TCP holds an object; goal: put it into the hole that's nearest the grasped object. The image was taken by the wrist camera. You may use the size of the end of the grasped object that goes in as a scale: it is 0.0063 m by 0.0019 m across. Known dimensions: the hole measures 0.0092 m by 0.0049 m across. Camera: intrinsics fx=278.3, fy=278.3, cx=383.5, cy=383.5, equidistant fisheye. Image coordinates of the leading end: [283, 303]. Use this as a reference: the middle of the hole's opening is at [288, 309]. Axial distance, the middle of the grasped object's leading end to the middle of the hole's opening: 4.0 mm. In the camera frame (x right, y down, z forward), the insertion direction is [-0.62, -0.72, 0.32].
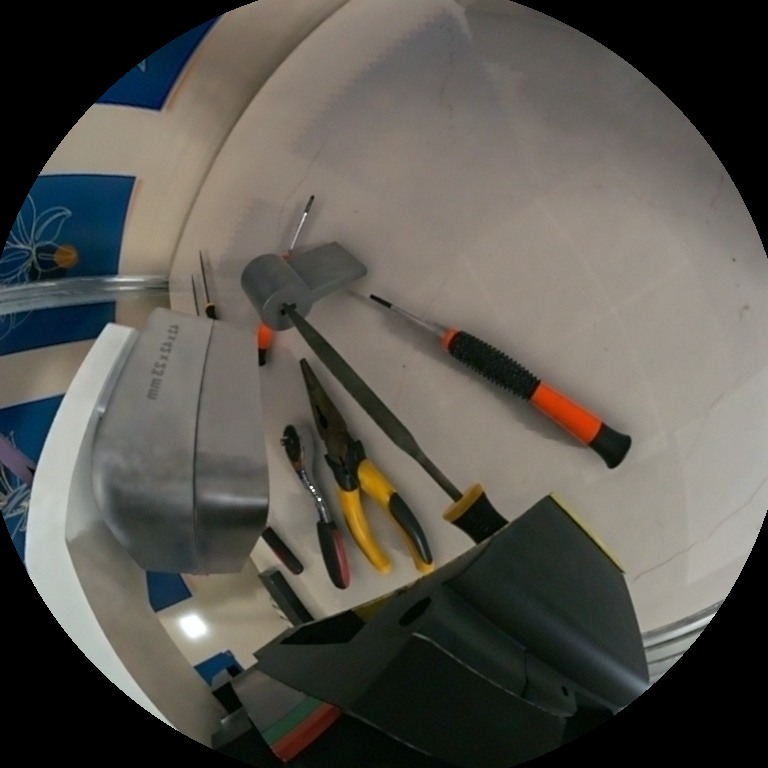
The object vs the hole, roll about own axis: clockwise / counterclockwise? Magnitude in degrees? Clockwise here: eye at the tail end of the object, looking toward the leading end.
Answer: Hard to tell from this view: somewhere between 8° clockwise and 21° counterclockwise. A closer look or another angle would help.
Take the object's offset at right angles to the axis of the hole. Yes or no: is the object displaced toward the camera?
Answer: Yes
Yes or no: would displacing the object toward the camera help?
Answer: No
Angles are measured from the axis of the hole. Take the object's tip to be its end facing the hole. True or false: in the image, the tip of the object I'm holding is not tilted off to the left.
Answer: False
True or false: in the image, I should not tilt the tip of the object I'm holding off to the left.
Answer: True
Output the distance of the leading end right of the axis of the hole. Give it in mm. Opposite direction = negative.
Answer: 0
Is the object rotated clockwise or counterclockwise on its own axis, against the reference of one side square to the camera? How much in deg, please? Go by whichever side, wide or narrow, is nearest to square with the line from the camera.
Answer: Unclear from this view: somewhere between 21° clockwise and 9° counterclockwise. I'd look again from closer, or from another side.
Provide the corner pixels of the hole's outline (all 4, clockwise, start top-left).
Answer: [279, 310], [295, 302], [297, 308], [281, 316]
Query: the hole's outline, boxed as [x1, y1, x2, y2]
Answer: [279, 302, 297, 316]
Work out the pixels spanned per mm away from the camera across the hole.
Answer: 1.3
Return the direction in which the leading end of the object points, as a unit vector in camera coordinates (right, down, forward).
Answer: [-0.65, -0.69, 0.31]
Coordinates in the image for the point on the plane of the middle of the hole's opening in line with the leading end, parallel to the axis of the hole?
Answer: [280, 299]
